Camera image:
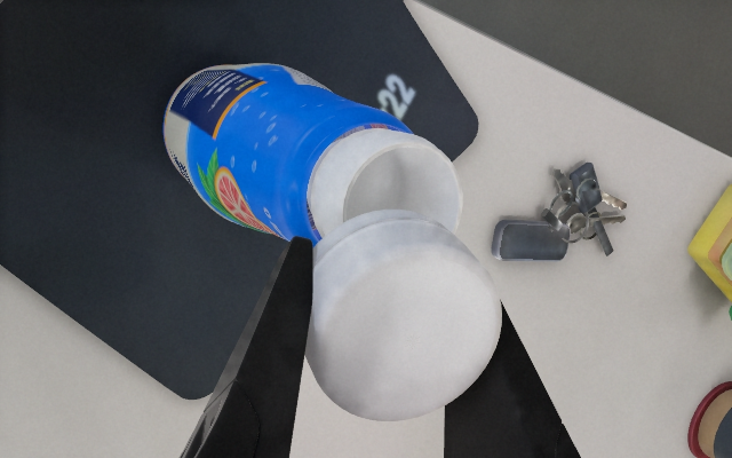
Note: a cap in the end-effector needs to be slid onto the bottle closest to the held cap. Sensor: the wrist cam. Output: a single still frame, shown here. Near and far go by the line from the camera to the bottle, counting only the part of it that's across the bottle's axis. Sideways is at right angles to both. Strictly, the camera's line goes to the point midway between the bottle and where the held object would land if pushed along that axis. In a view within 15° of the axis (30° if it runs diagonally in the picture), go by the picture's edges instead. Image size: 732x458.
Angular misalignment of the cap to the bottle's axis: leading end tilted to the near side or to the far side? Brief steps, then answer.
Leading end at (381, 293)
20 mm back along its center line: (412, 340)
If it were straight, that would be at (426, 328)
The difference has a component of 4.9 px to the near side
At about 4.13 px/mm, that's 4.9 / 4.13 = 1.2 mm
Its tail end leans asin(1.2 / 20) = 3° that way, so its leading end points to the far side
Final answer: Far side
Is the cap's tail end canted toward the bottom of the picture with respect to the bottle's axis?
Yes
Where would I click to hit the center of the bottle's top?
(404, 209)
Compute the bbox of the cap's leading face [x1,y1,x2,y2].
[291, 207, 465, 370]
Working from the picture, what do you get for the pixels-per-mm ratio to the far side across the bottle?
3.7
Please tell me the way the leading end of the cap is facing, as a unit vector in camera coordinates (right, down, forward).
[-0.27, -0.36, 0.89]
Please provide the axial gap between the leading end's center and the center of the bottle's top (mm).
6.9 mm
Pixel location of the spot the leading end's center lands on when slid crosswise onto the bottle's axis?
(418, 215)
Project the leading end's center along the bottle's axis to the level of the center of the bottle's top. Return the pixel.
(368, 283)
